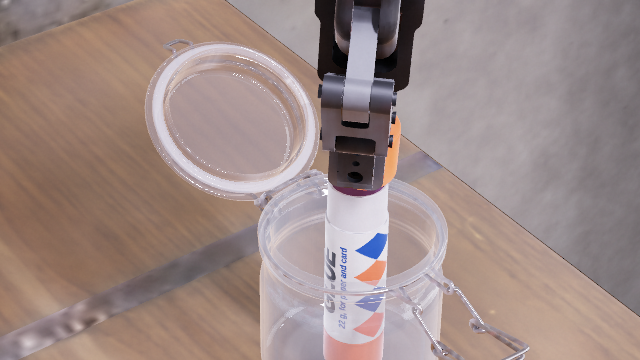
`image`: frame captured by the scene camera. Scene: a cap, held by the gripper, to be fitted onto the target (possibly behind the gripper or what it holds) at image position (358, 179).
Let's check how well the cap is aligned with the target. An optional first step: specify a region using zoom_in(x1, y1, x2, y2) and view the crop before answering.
zoom_in(260, 120, 400, 260)
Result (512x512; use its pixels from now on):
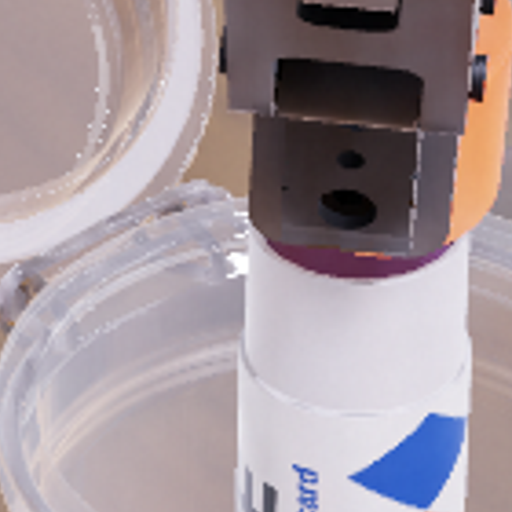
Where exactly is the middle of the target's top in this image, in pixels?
(358, 216)
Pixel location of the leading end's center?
(378, 166)
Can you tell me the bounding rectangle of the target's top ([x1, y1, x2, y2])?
[248, 151, 468, 283]
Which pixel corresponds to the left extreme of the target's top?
(247, 213)
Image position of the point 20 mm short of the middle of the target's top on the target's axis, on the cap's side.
(362, 71)
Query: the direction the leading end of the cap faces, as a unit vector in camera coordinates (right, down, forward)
[-0.05, 0.66, 0.75]
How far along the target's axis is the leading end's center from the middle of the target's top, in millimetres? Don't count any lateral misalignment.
7.4 mm
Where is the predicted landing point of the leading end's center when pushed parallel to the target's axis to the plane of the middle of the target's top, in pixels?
(377, 218)
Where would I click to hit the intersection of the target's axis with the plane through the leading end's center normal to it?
(360, 164)
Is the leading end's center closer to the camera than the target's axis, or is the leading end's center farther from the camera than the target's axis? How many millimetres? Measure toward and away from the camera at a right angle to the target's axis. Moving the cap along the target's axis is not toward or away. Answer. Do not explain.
Closer, 0.3 mm
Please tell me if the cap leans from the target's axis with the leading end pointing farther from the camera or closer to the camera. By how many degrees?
Farther, 12°
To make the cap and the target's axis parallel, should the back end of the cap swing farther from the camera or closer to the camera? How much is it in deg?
Farther, 12°
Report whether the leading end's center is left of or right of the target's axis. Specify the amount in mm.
Right, 2.1 mm
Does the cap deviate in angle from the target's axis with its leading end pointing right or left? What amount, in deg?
Left, 3°
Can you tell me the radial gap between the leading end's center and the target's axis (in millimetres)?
2.1 mm
